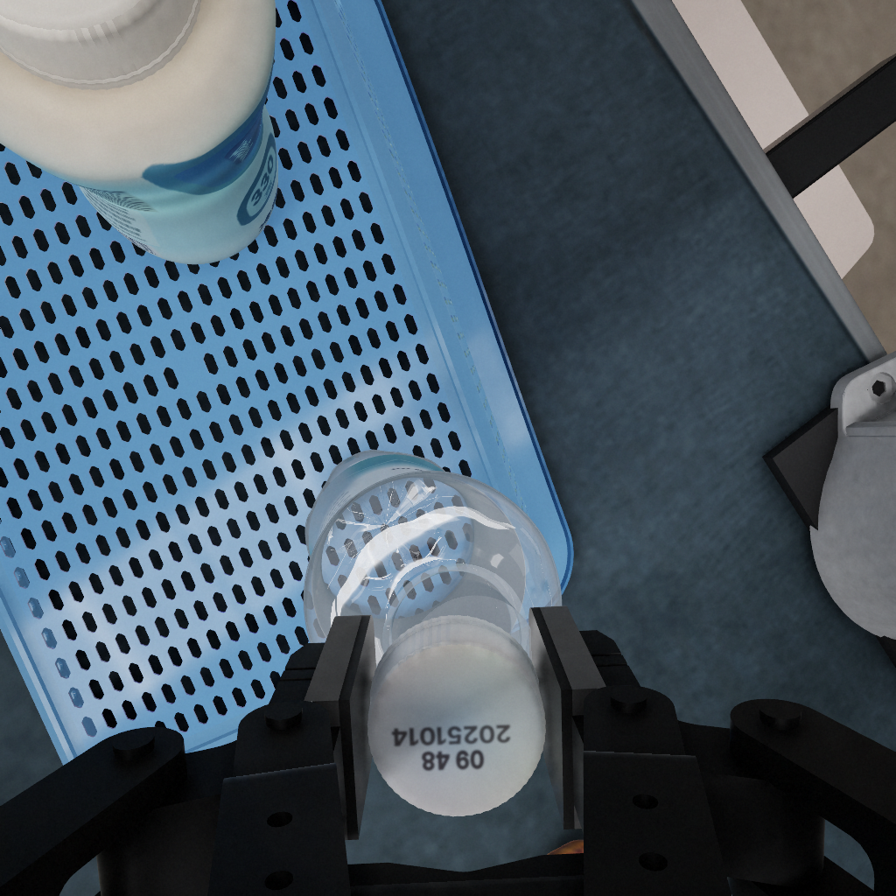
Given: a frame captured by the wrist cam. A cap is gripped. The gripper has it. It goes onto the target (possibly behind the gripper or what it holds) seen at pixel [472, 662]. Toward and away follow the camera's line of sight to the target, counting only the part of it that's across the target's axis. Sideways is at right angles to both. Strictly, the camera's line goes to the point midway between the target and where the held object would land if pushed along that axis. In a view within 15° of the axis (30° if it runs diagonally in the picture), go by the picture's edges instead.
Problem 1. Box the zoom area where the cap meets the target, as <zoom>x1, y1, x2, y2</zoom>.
<zoom>230, 510, 550, 830</zoom>
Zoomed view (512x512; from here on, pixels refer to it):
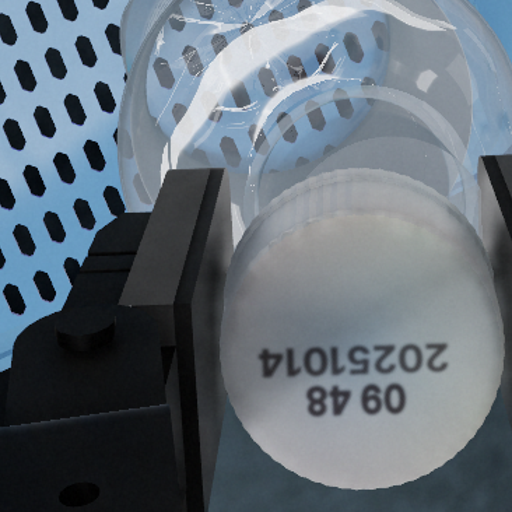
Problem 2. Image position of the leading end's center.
[360, 302]
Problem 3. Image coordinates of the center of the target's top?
[387, 243]
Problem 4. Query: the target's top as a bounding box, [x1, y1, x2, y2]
[280, 137, 491, 347]
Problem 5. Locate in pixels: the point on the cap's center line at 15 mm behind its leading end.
[362, 353]
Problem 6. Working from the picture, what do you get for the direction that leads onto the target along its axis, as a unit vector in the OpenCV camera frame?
[-0.18, -0.07, 0.98]
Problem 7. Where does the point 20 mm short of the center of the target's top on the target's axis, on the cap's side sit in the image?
[428, 307]
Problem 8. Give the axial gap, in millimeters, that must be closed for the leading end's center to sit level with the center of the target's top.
4.0 mm
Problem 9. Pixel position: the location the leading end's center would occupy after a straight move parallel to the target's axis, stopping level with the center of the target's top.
[353, 289]
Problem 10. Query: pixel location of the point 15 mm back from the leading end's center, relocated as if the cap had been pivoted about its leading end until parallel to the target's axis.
[387, 357]
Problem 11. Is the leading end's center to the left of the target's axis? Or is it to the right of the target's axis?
left
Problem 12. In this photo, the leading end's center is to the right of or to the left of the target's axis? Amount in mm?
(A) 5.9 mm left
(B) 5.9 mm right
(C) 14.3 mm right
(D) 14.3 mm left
A
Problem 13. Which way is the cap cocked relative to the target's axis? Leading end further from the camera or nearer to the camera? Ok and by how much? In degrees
further, 6°
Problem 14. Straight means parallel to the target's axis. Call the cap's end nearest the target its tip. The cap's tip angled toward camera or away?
away
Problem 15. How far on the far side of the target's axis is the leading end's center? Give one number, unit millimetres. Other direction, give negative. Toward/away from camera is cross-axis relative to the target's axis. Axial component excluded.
2.7
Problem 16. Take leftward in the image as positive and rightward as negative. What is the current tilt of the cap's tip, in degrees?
-8°
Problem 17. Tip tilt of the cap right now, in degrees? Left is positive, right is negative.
-8°
